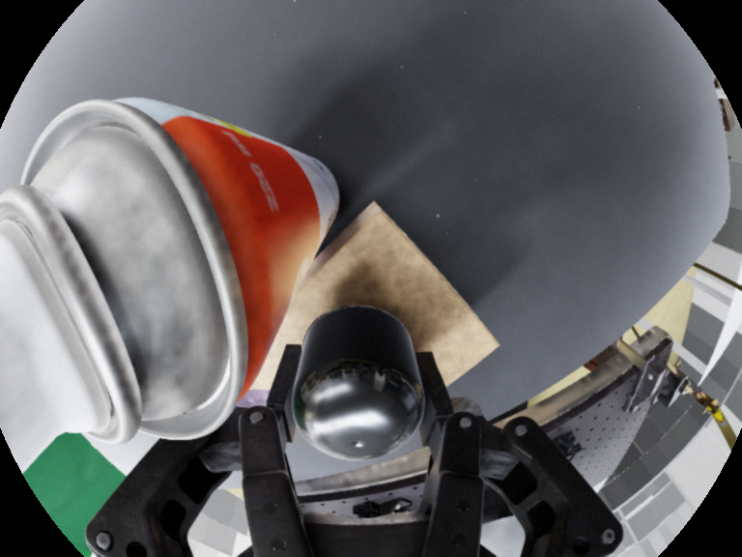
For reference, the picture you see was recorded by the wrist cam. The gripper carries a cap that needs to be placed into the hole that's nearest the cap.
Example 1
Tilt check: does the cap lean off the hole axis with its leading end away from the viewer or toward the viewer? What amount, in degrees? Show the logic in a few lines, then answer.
If it were straight, the cap would be seen about 36° from end-on
It's seen about 38° from end-on
Its back end leans 38 - 36 = 2° away from the viewer, so its leading end points toward the viewer
Answer: toward, 2 deg
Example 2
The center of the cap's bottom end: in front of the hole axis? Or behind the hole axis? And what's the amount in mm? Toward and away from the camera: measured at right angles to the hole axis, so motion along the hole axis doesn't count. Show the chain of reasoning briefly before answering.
Leading end at (358, 353), hole at (356, 353)
Gap along the axis ≈ 5.3 mm
Pushed straight in, it lands at (357, 347)
Its miss has a component of 6.2 px toward the viewer
Scale that way ≈ 1.59 px/mm
Offset = 6.2 / 1.59 = 3.9 mm
Answer: in front, 3.9 mm
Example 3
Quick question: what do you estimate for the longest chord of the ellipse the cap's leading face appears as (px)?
108 px
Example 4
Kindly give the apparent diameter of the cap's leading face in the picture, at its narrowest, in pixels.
85 px
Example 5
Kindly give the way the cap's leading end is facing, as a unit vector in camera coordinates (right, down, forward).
[-0.04, -0.38, 0.92]
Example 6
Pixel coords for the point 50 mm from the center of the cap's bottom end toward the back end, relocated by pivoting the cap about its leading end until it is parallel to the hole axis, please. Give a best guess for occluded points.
(359, 436)
